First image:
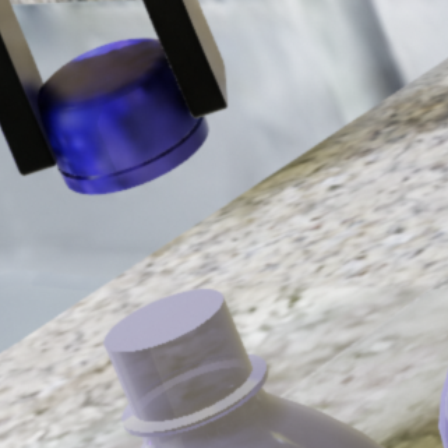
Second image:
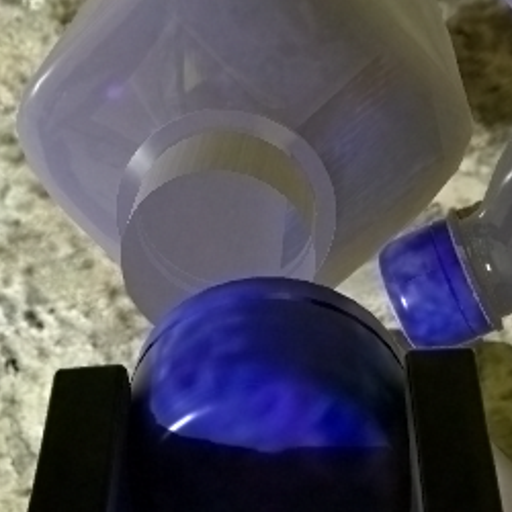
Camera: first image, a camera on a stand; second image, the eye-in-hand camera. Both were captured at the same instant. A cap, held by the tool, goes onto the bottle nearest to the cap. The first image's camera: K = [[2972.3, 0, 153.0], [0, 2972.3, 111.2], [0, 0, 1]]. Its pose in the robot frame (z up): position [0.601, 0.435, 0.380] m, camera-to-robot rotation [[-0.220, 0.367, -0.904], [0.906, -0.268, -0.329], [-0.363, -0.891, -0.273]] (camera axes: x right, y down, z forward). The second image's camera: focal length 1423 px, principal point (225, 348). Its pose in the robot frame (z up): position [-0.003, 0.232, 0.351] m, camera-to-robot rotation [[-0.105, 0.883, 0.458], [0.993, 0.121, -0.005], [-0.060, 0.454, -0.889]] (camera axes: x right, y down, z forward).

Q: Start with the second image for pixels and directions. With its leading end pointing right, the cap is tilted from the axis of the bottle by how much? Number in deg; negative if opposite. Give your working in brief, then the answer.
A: Leading end at (269, 394)
10 mm back along its center line: (268, 450)
If it were straight, that would be at (266, 440)
The difference has a component of 3.3 px right
At about 9.56 px/mm, that's 3.3 / 9.56 = 0.3 mm
Its back end leans asin(0.3 / 10) = 2° that way, so its leading end points left
Answer: -2

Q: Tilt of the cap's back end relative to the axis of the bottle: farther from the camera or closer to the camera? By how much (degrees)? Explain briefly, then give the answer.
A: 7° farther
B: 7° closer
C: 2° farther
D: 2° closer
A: If it were straight, the cap would be seen about 29° from end-on
It's seen about 36° from end-on
Its back end leans 36 - 29 = 7° farther from the camera, so its leading end points closer to the camera
Answer: A

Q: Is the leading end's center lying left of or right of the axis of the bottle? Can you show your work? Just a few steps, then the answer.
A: Leading end at (269, 394), bottle at (217, 262)
Gap along the axis ≈ 35.3 mm
Pushed straight on, it lands at (278, 266)
Its miss has a component of 60.8 px right
Scale that way ≈ 7.53 px/mm
Offset = 60.8 / 7.53 = 8.1 mm
Answer: right
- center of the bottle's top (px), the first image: (163, 319)
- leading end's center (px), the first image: (136, 152)
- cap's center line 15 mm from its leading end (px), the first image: (109, 88)
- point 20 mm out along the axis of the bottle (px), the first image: (127, 232)
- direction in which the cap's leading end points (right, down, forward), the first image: [0.35, 0.85, 0.39]
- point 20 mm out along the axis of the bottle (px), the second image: (206, 329)
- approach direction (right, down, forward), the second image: [0.06, -0.45, 0.89]
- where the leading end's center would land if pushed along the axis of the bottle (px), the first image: (200, 308)
